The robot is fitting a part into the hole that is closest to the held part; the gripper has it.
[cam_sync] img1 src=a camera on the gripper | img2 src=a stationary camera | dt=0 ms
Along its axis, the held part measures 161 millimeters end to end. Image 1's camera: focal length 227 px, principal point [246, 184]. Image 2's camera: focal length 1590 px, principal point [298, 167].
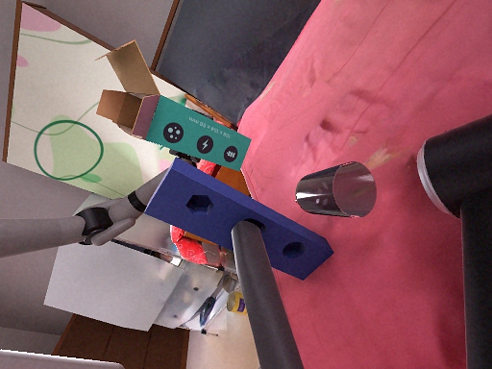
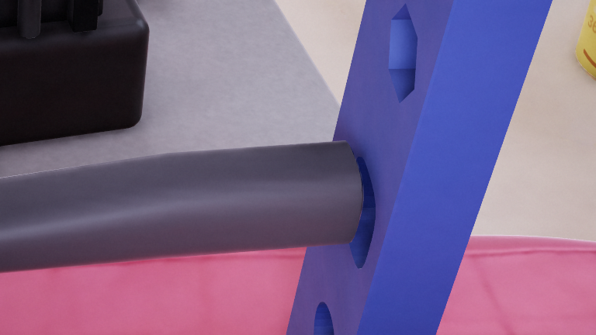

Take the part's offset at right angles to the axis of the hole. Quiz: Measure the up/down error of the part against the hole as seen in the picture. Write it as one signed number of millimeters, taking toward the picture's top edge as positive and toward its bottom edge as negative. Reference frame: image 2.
+5.2 mm

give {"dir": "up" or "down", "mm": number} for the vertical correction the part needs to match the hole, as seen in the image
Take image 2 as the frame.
{"dir": "down", "mm": 5.2}

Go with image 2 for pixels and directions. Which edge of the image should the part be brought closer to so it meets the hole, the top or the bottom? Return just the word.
bottom

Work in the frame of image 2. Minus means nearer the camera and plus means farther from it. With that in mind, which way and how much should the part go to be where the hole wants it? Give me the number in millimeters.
+3.7 mm

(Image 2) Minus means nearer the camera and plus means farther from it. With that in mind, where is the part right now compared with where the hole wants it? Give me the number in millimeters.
-3.7 mm

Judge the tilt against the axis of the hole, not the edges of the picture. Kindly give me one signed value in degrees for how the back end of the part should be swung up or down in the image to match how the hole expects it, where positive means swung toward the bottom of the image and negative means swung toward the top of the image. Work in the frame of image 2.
-2.0°

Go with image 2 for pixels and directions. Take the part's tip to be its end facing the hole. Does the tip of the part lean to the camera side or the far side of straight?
It leans to the far side, by 2.9°.

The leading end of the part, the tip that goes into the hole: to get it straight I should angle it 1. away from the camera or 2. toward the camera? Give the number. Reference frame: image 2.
2

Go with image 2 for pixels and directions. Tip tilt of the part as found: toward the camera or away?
As found, the tip is tilted 2.9° away from the camera.
